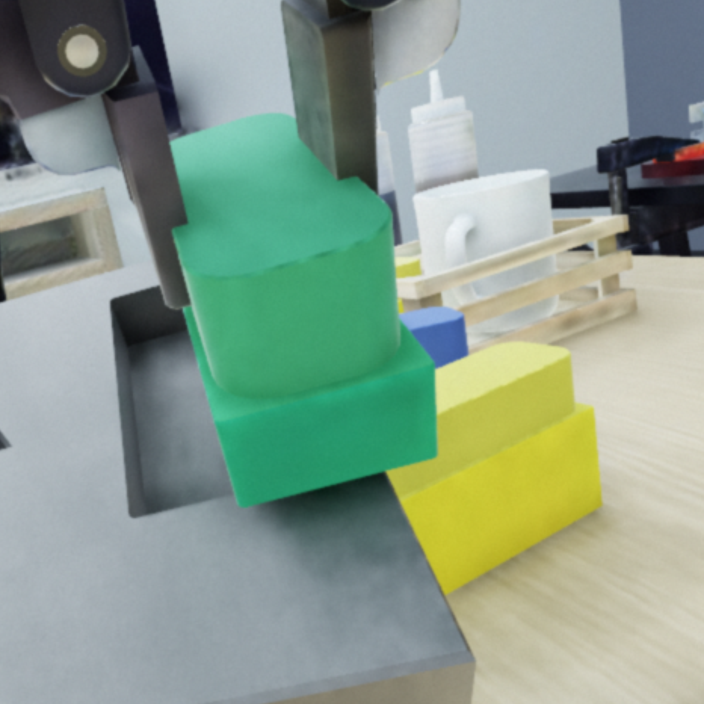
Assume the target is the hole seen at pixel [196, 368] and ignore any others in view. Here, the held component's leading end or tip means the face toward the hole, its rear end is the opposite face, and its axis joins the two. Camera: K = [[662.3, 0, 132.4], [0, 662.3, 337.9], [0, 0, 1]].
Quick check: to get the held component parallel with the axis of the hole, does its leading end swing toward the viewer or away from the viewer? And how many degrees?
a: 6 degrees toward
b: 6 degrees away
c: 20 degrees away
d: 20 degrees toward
b
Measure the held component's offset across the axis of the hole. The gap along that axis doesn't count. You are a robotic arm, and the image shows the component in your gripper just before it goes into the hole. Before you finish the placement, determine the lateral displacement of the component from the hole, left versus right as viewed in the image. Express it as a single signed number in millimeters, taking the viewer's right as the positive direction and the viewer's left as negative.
+17.0 mm
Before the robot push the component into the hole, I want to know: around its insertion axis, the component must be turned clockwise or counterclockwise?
Clockwise
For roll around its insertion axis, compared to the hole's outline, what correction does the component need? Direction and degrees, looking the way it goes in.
Clockwise 2°
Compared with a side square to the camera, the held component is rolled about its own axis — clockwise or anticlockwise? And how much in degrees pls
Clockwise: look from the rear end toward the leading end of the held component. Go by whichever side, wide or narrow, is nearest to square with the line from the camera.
9 degrees anticlockwise
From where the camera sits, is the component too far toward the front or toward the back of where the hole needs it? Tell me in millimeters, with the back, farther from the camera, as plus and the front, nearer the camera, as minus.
-10.6 mm
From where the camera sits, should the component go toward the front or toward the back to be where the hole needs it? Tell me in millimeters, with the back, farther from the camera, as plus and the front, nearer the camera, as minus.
+10.6 mm
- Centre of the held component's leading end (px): [283, 364]
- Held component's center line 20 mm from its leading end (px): [266, 276]
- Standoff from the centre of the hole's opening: 5.6 mm
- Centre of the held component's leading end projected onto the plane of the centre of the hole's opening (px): [286, 384]
